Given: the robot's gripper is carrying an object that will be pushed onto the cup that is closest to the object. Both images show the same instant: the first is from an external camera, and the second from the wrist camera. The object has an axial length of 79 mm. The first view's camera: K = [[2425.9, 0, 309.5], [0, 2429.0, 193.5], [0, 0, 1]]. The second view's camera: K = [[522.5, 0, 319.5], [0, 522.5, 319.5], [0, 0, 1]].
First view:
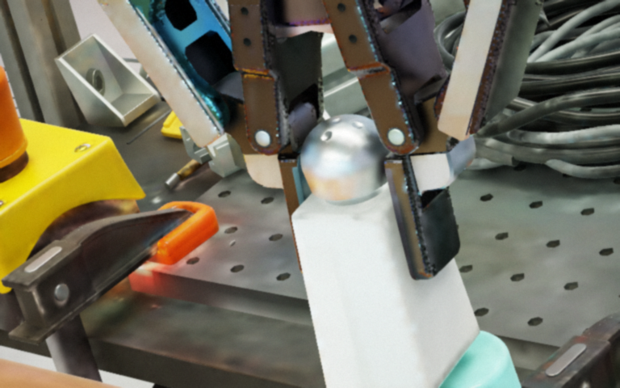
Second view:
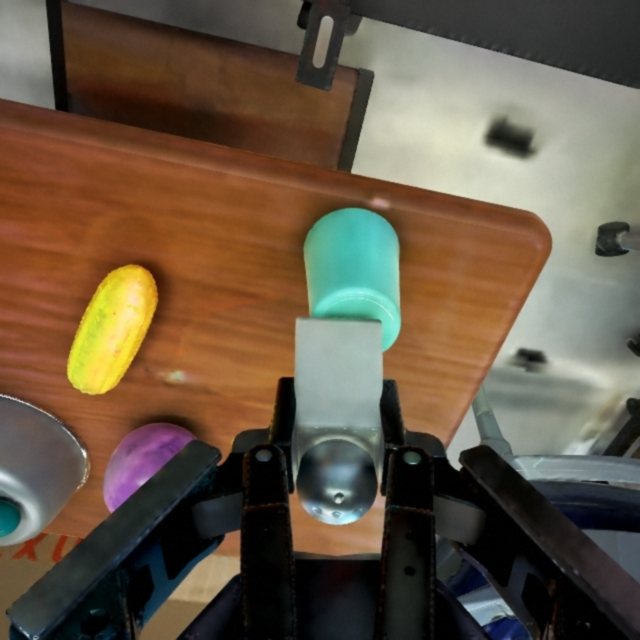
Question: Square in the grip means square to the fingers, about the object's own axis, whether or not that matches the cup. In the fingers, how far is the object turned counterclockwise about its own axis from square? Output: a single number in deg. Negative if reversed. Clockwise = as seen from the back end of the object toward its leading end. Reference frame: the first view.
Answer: -2

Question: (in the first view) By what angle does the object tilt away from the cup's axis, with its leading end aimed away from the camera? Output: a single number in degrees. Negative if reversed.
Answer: -1

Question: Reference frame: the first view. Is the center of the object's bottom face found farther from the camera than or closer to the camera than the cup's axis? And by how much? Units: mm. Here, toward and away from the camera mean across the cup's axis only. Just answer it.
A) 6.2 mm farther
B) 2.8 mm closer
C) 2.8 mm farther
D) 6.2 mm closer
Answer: B

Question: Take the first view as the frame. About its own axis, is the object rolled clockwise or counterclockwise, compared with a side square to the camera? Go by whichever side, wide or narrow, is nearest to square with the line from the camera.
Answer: Clockwise
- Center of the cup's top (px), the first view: [443, 362]
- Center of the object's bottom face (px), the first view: [404, 362]
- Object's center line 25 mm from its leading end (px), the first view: [383, 289]
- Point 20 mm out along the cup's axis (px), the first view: [427, 304]
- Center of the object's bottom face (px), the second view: [337, 350]
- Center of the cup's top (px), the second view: [355, 328]
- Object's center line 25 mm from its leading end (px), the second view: [337, 390]
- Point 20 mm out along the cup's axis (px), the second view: [357, 358]
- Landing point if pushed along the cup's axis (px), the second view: [337, 343]
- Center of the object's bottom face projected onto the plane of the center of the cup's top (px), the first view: [408, 377]

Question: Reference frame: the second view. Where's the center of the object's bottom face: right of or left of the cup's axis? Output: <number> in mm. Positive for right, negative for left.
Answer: -7.9

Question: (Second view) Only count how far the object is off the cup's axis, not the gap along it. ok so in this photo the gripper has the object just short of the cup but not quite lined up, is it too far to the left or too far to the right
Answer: too far to the left
